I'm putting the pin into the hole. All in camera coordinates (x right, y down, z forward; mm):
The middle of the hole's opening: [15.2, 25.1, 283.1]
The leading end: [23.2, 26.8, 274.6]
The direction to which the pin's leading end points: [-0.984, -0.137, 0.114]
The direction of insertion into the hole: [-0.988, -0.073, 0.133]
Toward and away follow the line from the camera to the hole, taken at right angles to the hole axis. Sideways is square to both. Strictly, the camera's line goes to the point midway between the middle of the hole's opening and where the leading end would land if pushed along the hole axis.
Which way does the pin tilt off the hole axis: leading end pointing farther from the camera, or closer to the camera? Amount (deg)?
Closer, 1 degree
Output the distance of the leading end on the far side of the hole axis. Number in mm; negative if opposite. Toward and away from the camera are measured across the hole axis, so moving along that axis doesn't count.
-7.3
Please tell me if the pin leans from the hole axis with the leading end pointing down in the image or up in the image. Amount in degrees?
Up, 4 degrees
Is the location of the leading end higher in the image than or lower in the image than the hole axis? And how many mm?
Lower, 1.7 mm
